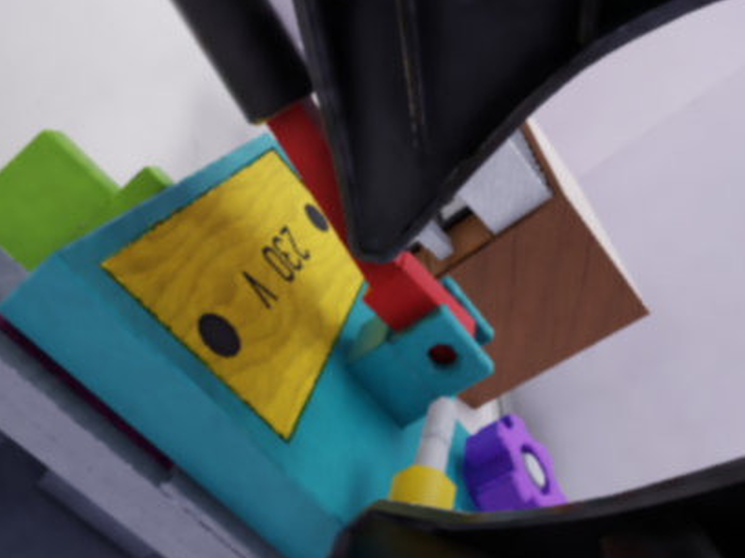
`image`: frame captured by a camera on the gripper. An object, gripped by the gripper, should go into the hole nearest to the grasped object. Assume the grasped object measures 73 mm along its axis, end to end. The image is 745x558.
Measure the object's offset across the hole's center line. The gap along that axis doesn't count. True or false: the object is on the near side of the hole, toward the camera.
False
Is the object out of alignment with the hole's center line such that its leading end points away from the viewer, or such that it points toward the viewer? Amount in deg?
toward, 1.8°
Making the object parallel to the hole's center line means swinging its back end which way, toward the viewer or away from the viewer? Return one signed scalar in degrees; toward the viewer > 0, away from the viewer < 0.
1.8
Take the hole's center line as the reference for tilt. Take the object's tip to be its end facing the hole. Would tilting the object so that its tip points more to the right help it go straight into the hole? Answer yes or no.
no
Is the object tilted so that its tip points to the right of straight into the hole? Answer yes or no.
yes
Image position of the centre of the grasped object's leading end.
[444, 403]
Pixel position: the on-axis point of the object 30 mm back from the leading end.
[427, 476]
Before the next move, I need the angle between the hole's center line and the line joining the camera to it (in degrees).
31.9°
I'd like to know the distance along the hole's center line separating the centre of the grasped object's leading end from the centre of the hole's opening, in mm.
20 mm
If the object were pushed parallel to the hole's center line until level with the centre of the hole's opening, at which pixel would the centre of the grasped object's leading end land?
[450, 367]
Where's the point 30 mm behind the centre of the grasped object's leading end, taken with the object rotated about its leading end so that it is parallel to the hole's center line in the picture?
[434, 474]
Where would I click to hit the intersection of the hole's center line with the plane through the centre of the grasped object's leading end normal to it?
[435, 395]
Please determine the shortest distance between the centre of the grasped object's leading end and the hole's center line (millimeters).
4 mm
